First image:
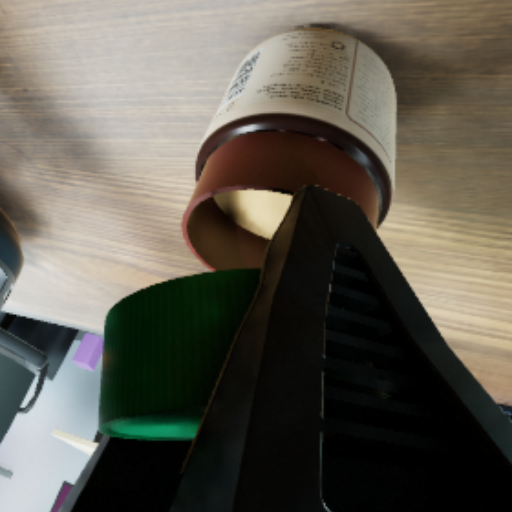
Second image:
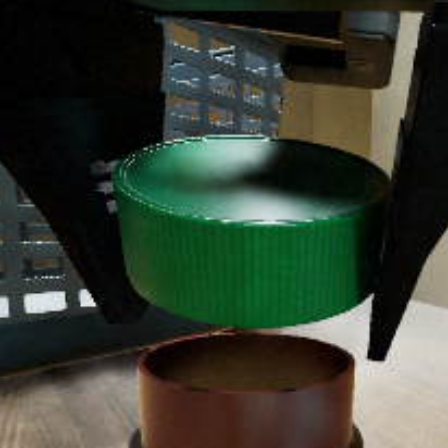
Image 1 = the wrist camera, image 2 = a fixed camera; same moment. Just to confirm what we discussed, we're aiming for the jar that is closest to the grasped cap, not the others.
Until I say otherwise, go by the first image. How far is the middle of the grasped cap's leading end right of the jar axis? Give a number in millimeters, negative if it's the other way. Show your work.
Leading end at (236, 322), jar at (271, 251)
Gap along the axis ≈ 26.3 mm
Pushed straight on, it lands at (258, 242)
Its miss has a component of 15.3 px left
Scale that way ≈ 3.31 px/mm
Offset = 15.3 / 3.31 = 4.6 mm
So: -4.6

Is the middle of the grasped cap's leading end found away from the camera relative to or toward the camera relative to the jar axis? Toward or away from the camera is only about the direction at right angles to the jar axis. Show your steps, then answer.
The first image: leading end at (236, 322), jar at (271, 251)
The second image: leading end at (258, 259), jar at (250, 357)
Let g be the gap along the axis, d the offset away from the first image's camera, and s the offset to the right in the first image
s ≈ -4.6 mm
In the first image it looks 20.5 mm out along the axis: 0.84 g + 0.54 d + 0.01 s = 20.5
In the second image it looks 2.2 mm across the axis (right is positive): -0.99 d + 0.15 s = 2.2
Solving: g = 26.3 mm, d = -2.9 mm
So: Toward

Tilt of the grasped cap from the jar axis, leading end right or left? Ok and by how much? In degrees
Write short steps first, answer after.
Leading end at (236, 322)
10 mm back along its center line: (239, 361)
If it were straight, that would be at (225, 358)
The difference has a component of 14.0 px right
At about 4.02 px/mm, that's 14.0 / 4.02 = 3.5 mm
Its rear end leans asin(3.5 / 10) = 20° that way, so its leading end points left
So: 20 degrees left

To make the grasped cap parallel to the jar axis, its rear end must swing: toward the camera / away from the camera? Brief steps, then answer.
If it were straight, the grasped cap would be seen about 67° from end-on
It's seen about 72° from end-on
Its rear end leans 72 - 67 = 5° away from the camera, so its leading end points toward the camera
So: Toward
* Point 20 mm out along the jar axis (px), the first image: (257, 310)
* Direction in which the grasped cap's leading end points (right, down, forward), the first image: [-0.06, -0.82, 0.57]
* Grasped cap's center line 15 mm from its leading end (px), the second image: (257, 206)
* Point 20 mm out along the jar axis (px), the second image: (250, 285)
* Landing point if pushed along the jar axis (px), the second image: (257, 352)

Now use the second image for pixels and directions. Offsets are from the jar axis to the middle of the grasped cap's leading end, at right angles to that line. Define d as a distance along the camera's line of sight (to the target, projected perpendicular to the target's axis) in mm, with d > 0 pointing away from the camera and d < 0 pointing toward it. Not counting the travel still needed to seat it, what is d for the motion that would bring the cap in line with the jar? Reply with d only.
-5.0

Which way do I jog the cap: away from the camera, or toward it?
toward
